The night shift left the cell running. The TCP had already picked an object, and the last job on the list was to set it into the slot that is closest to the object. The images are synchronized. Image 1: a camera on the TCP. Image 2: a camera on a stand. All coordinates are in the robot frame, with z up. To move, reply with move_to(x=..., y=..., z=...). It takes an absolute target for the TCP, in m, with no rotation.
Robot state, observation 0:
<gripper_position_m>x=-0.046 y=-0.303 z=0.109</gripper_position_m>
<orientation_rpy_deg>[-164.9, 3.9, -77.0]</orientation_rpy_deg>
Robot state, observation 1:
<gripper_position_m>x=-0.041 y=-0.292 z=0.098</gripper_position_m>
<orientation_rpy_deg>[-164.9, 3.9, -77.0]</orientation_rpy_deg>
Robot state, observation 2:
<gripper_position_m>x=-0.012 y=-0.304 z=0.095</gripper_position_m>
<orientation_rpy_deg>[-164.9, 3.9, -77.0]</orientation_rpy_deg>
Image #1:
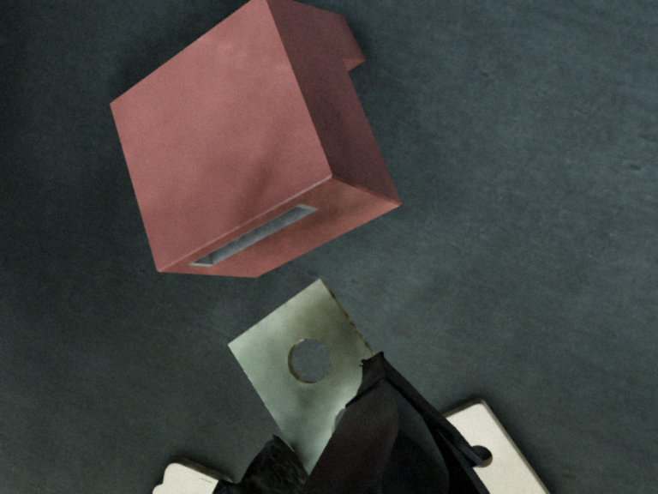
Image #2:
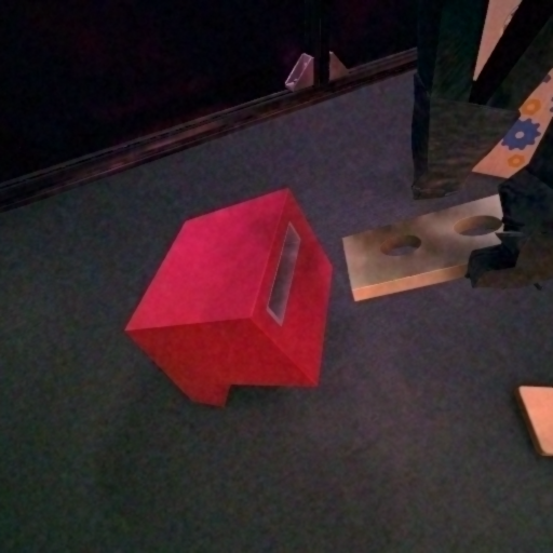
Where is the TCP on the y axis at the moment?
-0.304
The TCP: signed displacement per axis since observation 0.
x=0.034 y=-0.001 z=-0.014
